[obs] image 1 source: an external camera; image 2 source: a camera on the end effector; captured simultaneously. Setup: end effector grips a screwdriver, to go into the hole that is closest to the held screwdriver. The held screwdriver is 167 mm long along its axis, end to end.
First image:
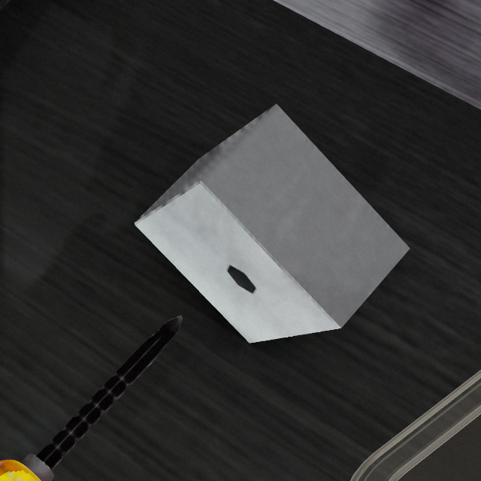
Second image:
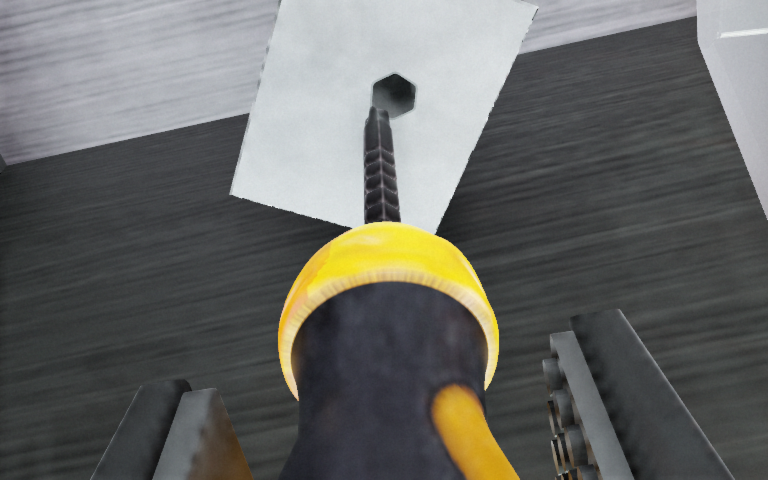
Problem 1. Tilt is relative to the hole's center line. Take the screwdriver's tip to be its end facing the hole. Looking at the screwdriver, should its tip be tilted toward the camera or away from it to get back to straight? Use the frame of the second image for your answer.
toward
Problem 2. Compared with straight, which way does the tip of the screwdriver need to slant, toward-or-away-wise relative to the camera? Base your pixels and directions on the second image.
Toward the camera
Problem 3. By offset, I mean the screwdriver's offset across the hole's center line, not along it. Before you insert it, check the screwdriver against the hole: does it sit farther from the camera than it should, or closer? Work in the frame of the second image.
Closer
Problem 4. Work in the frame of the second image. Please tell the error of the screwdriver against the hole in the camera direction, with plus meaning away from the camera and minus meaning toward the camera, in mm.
-6.7 mm
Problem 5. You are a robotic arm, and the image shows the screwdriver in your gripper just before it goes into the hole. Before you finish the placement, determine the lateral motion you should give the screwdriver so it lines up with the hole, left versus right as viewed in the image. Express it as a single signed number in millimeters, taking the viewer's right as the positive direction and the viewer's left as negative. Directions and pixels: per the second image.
+4.1 mm
